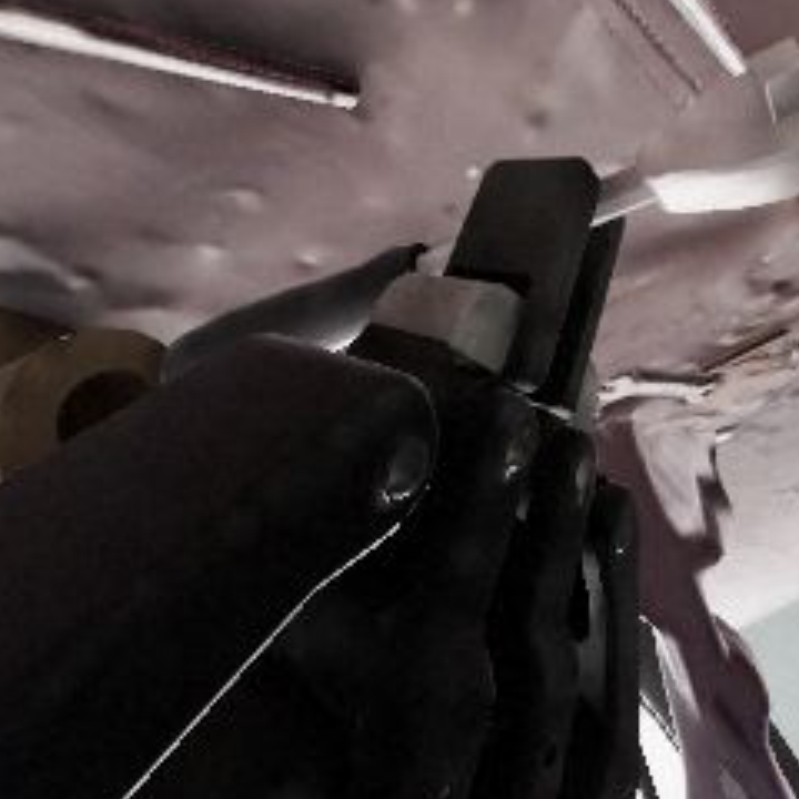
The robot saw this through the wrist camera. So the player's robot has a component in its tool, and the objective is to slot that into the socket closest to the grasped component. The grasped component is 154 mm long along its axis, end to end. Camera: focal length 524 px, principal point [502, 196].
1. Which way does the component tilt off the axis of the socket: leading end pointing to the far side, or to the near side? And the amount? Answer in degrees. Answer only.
far side, 0.4°

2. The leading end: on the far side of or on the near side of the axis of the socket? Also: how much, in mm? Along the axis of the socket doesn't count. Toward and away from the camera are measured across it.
far side, 8.0 mm

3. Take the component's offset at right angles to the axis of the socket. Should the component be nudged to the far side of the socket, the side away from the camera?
No

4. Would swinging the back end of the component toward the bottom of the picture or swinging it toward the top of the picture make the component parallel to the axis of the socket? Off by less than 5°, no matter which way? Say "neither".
neither

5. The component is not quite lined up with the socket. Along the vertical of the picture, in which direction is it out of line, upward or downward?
Upward

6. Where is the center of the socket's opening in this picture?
[110, 417]

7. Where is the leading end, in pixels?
[179, 374]

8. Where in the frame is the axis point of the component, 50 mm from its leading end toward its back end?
[331, 311]

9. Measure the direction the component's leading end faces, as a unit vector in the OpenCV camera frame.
[-0.86, 0.38, 0.34]

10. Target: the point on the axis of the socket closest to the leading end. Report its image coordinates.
[151, 401]

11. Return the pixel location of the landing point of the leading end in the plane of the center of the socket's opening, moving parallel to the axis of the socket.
[139, 390]
